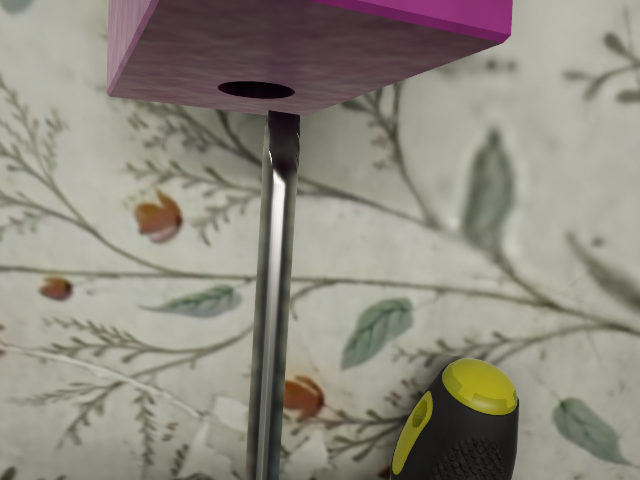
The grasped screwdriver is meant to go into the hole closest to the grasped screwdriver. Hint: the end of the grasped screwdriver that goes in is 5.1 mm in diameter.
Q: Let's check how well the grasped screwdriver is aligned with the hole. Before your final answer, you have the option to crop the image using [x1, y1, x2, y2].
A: [170, 70, 450, 350]
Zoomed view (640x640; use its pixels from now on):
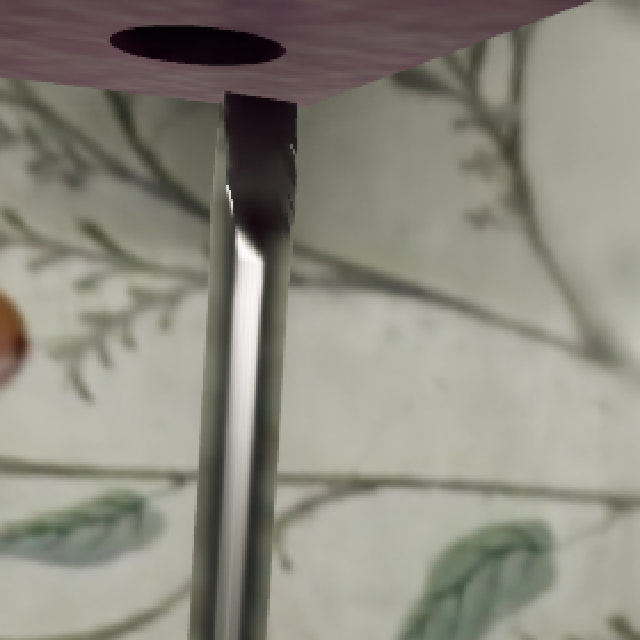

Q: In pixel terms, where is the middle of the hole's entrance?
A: [198, 46]

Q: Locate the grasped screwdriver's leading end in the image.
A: [259, 98]

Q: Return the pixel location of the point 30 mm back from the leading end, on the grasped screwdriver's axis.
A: [230, 594]

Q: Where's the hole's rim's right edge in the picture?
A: [286, 52]

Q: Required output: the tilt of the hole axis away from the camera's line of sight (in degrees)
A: 77.6 degrees

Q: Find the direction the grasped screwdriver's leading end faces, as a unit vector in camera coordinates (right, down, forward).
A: [0.06, -1.00, -0.02]

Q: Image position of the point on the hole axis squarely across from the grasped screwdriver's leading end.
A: [196, 93]

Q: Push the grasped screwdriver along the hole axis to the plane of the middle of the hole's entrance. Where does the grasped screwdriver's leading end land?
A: [261, 52]

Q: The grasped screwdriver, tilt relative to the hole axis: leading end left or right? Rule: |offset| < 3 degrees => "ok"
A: ok

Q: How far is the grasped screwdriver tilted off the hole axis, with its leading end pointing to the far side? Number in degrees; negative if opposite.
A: 0.8

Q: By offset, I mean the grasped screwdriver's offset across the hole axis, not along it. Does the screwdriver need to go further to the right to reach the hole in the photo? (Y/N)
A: N

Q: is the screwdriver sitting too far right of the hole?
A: yes

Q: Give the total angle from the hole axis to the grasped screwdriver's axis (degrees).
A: 1.6 degrees
